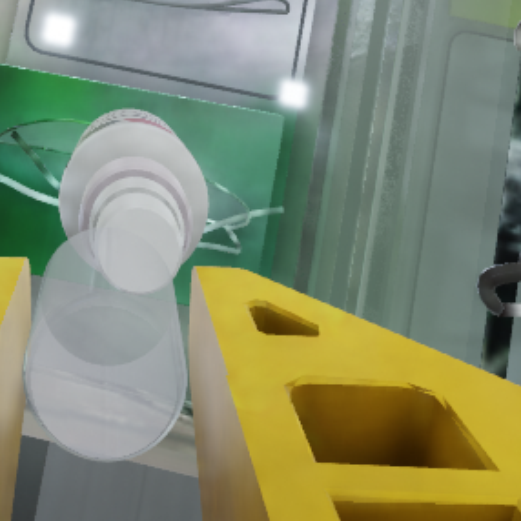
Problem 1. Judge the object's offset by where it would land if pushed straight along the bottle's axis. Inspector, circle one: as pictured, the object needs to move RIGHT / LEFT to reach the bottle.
Right

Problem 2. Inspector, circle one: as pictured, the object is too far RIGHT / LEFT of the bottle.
Left

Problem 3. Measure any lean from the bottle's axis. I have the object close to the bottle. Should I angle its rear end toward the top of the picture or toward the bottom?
Top

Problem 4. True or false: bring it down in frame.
False

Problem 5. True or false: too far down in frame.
True

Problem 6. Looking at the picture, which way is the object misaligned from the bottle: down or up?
Down
